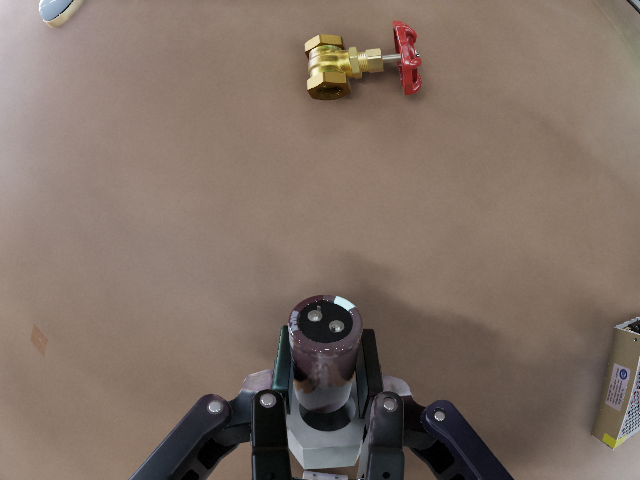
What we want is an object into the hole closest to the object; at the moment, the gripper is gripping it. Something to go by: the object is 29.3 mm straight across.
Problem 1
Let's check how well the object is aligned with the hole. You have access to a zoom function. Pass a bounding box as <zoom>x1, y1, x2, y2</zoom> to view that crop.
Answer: <zoom>190, 250, 420, 480</zoom>
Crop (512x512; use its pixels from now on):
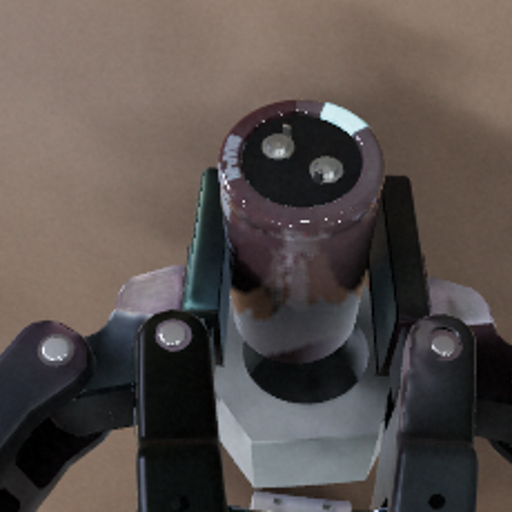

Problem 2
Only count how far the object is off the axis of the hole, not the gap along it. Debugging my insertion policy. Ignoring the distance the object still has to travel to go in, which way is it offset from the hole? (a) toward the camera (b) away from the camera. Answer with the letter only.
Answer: b

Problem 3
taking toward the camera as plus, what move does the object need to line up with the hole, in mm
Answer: +5.7 mm

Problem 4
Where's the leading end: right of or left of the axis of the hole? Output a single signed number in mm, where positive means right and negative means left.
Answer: -3.0

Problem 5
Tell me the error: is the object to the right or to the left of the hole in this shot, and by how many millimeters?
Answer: To the left, 3.0 millimeters

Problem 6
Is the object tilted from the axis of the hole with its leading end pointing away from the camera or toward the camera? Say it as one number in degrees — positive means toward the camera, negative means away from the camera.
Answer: -8

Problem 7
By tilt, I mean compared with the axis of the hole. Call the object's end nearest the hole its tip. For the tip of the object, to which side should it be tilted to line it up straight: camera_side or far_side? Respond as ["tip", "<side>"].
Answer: ["tip", "camera_side"]

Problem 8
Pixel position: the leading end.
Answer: (295, 310)

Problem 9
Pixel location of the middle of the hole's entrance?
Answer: (305, 350)

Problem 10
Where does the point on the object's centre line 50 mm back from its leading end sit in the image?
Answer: (300, 191)

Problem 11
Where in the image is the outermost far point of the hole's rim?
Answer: (307, 301)

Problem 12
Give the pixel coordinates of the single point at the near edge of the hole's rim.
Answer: (303, 404)

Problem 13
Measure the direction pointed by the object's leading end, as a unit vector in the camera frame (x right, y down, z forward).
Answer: [-0.01, 0.81, 0.59]

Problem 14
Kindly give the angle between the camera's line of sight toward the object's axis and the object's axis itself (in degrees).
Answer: 26°

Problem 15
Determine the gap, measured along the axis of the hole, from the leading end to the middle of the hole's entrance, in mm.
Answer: 9.7 mm

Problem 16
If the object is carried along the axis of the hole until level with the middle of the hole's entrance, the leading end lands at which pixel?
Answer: (294, 331)

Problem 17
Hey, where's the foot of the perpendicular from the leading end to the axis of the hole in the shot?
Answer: (306, 330)
